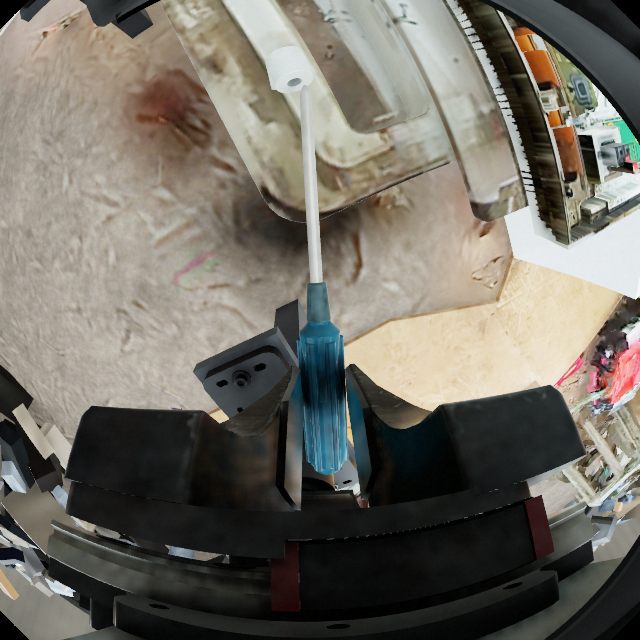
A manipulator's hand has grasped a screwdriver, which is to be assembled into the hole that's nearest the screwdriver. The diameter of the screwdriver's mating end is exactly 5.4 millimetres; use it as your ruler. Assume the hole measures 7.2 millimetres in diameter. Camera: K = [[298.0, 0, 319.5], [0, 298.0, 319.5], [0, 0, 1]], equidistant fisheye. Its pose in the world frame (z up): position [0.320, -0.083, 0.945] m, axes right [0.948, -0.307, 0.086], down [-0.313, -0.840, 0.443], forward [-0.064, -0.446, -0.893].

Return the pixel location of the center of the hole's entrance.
(294, 82)
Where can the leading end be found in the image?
(304, 85)
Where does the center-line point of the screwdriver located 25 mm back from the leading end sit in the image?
(307, 130)
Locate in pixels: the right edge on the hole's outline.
(301, 79)
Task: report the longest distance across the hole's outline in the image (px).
16 px
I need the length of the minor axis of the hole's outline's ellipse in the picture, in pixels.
7 px
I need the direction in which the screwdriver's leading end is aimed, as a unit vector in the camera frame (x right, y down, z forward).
[-0.05, -0.97, -0.25]
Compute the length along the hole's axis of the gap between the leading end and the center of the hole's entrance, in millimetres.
3.2 mm
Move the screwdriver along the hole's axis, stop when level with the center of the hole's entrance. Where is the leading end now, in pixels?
(302, 80)
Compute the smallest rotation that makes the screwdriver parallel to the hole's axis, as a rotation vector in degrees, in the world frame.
[-1, 4, 15]
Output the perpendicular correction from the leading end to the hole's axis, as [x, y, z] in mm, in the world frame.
[-4.0, 0.0, 0.1]
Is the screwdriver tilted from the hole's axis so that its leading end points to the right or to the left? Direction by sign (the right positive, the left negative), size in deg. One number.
15.5
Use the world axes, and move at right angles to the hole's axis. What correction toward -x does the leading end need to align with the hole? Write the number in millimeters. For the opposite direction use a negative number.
4.0
